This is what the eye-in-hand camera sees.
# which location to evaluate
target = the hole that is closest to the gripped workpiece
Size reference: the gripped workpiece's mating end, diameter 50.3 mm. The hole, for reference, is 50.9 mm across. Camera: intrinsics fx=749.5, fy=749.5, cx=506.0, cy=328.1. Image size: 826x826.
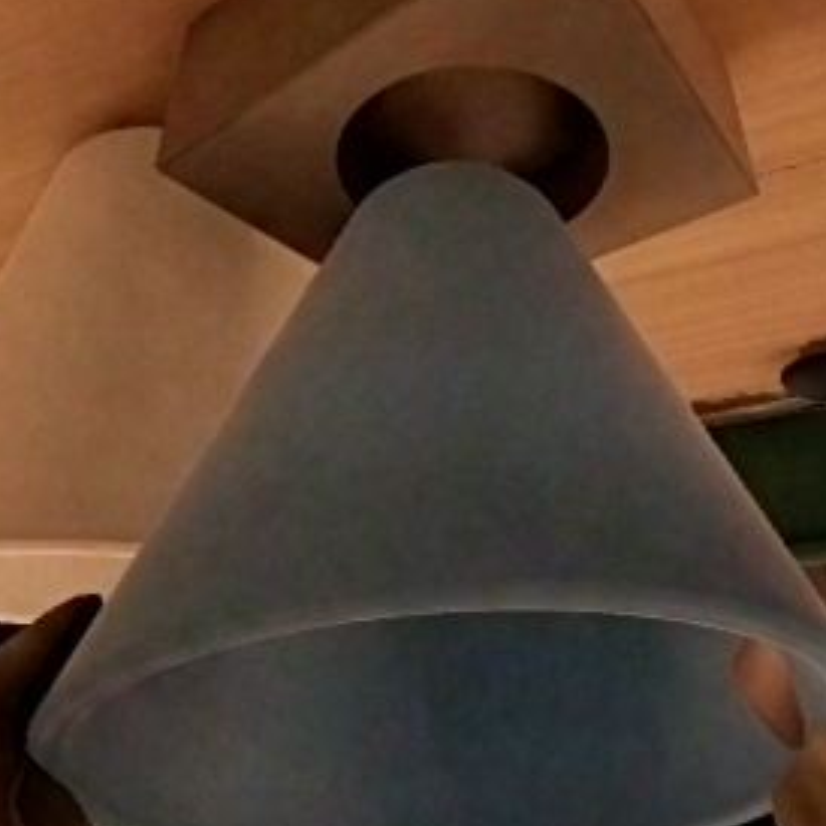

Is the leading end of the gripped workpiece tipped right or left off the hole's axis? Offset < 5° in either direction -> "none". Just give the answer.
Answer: none

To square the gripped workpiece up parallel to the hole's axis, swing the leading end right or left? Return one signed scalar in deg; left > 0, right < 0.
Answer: -0.7

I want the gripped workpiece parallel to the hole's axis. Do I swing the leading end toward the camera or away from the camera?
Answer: toward

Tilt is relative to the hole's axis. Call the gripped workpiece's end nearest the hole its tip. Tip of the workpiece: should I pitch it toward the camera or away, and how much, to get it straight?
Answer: Toward, 18.0°

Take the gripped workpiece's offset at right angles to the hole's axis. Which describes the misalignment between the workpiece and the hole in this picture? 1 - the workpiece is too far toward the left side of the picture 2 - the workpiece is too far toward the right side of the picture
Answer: 1

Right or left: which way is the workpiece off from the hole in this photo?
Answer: It's off to the left.

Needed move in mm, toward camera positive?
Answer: 11.5 mm

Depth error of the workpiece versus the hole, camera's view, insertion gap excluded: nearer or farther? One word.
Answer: farther
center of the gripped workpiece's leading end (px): [456, 251]
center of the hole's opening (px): [474, 171]
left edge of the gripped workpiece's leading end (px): [348, 254]
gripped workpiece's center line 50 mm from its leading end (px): [462, 460]
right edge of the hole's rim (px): [608, 170]
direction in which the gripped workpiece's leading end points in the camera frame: [-0.06, -0.69, 0.73]
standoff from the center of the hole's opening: 10.2 mm
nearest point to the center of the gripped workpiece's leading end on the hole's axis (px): [475, 215]
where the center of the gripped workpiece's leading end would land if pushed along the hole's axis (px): [456, 209]
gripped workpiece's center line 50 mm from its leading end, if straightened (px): [460, 505]
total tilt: 18.0°
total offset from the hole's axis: 12.1 mm
